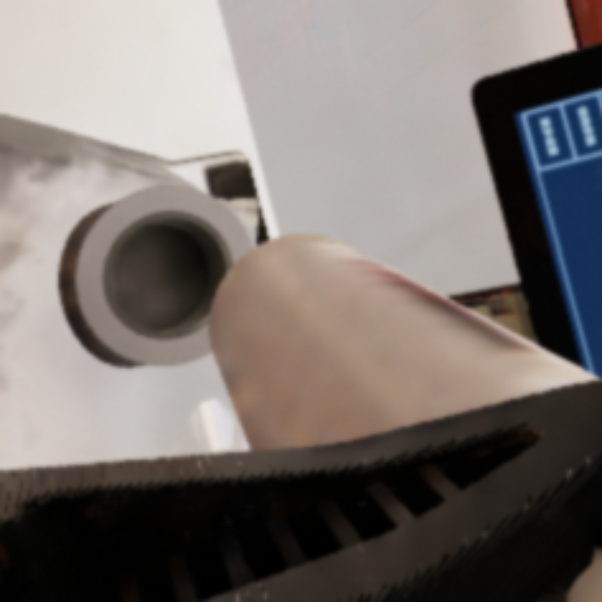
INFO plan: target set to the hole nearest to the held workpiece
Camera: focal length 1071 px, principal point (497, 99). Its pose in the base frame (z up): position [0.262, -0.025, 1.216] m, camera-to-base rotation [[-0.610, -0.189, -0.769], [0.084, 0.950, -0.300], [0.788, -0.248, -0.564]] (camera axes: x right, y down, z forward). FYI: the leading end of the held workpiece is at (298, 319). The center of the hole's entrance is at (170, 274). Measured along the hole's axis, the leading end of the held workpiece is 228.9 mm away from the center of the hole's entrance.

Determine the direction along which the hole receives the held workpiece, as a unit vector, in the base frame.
[-0.39, -0.12, -0.91]
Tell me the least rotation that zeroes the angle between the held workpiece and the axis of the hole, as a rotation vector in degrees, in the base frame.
[10, -10, -3]
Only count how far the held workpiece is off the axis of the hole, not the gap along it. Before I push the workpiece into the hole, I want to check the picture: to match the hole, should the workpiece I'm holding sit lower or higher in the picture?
higher
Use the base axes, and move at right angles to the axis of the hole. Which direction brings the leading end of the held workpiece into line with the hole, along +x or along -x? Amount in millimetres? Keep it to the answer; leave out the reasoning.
-x, 9.7 mm
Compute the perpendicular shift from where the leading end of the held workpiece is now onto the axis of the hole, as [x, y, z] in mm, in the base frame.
[-9.7, -23.3, 7.3]
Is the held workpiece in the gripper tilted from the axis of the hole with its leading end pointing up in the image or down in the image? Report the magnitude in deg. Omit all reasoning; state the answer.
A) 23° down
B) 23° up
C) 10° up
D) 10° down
C
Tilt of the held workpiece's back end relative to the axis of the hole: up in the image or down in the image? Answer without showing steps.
down
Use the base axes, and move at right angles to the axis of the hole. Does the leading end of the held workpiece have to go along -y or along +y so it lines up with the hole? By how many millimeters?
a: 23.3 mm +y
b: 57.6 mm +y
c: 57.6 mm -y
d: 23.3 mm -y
d
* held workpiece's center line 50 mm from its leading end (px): (327, 352)
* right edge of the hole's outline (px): (226, 275)
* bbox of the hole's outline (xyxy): [110, 218, 226, 331]
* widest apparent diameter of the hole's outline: 118 px
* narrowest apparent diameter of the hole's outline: 111 px
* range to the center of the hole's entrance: 56.3 cm
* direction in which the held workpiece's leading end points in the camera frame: [-0.33, 0.02, 0.94]
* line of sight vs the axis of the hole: 13°
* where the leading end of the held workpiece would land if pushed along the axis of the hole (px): (143, 323)
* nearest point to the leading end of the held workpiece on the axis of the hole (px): (335, 242)
